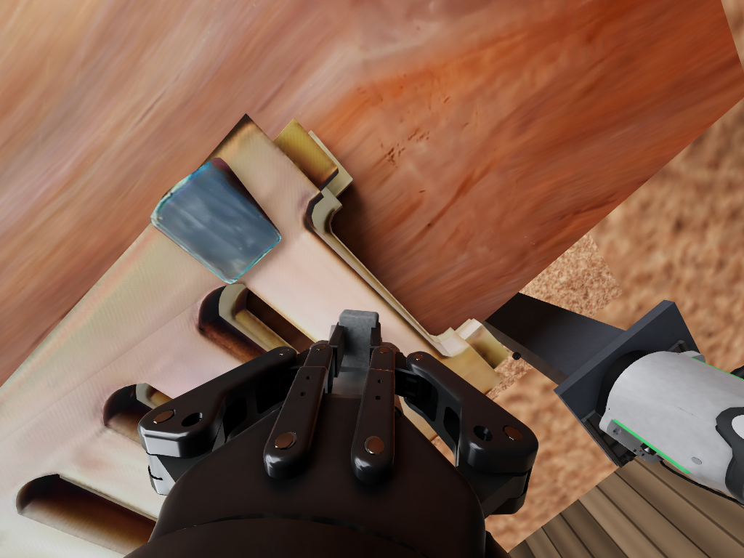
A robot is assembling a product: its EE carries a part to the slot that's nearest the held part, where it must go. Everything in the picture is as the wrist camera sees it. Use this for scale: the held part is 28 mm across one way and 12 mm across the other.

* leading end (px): x=358, y=364
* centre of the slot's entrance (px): x=358, y=365
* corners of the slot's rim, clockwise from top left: x=339, y=361, x=376, y=360, x=378, y=370, x=338, y=372
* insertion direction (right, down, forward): [-0.03, 0.98, 0.22]
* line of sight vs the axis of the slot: 55.6°
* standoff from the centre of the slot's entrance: 1.1 mm
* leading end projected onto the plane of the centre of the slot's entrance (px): x=358, y=365
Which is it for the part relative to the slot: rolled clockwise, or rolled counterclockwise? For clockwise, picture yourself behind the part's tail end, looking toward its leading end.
clockwise
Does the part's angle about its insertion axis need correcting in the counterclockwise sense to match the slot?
Yes.
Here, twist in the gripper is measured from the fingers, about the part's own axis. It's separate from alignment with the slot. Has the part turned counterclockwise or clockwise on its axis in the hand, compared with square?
clockwise
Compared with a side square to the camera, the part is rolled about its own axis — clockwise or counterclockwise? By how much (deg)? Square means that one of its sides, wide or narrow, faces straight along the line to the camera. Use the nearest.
10.4° clockwise
